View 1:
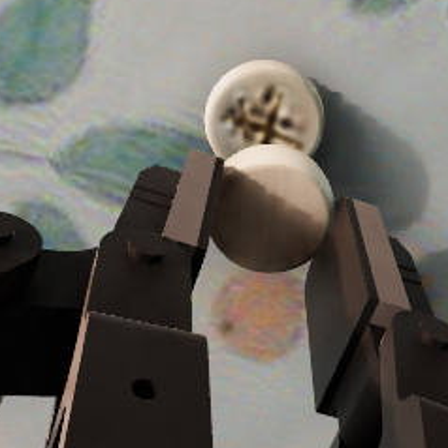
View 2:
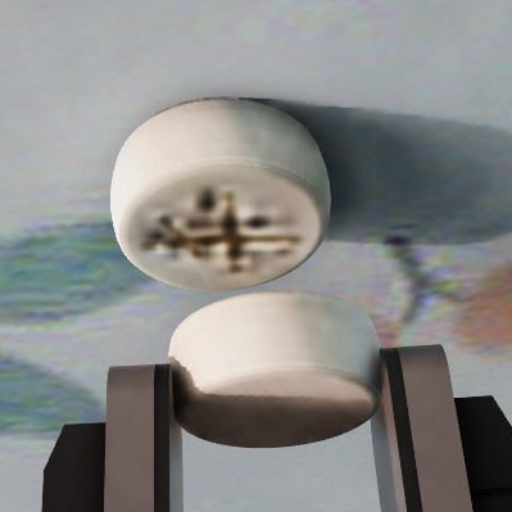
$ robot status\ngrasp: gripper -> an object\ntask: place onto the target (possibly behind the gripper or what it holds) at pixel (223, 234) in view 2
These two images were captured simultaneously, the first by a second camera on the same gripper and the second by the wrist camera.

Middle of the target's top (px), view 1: (265, 125)
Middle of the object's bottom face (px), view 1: (269, 197)
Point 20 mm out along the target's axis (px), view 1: (271, 151)
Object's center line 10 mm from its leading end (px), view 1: (269, 220)
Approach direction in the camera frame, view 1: [-0.04, -0.26, 0.96]
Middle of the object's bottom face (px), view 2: (272, 333)
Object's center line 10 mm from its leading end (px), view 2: (278, 413)
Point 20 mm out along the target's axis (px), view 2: (234, 391)
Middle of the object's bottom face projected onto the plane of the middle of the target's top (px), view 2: (268, 295)
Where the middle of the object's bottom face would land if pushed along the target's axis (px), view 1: (268, 189)
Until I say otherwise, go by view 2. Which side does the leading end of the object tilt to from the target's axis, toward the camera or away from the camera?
Toward
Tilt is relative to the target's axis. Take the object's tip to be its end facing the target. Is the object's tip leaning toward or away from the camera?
It's leaning toward the camera.
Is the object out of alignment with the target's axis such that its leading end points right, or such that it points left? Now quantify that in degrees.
1 degree right
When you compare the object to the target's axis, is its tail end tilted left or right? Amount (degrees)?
1 degree left
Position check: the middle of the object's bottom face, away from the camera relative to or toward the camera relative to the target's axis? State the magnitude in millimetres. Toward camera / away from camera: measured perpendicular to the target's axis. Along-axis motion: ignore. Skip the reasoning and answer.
12.9 mm away
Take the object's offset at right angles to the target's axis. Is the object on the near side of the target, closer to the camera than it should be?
No
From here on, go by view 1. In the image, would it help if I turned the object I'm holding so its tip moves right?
No
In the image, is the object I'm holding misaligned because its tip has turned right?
Yes
